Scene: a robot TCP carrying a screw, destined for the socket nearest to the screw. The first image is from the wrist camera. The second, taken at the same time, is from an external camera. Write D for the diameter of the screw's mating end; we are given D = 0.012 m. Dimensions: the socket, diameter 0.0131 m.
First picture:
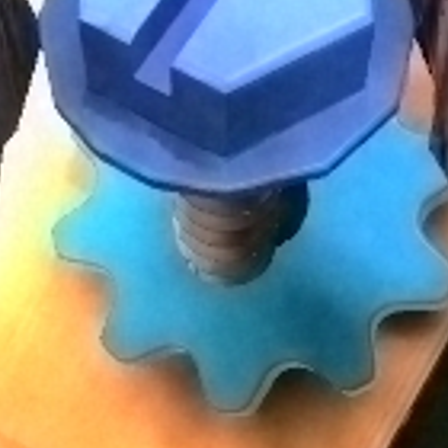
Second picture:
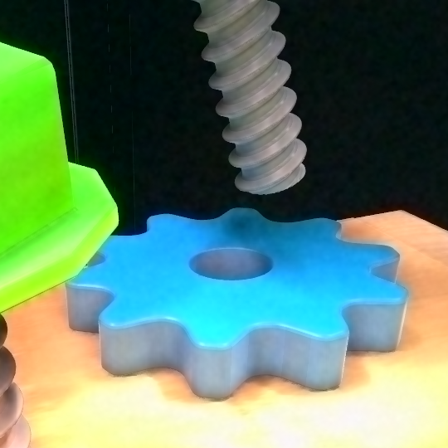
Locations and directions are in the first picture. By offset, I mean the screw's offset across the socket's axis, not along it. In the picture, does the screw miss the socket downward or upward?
It misses downward in the picture.
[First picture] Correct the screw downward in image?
No
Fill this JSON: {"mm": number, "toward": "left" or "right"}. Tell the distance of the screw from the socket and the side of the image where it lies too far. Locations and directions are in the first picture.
{"mm": 1.8, "toward": "left"}
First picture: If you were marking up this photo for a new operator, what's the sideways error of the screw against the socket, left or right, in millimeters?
Left, 1.8 mm
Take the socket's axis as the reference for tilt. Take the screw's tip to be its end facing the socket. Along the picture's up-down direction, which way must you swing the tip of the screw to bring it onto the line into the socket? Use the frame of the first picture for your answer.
Upward
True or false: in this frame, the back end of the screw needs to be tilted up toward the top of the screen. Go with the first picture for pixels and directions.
False
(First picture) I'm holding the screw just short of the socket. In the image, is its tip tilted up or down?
Down
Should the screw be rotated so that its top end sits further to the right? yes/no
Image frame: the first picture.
no
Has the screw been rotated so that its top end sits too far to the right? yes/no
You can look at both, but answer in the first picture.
yes
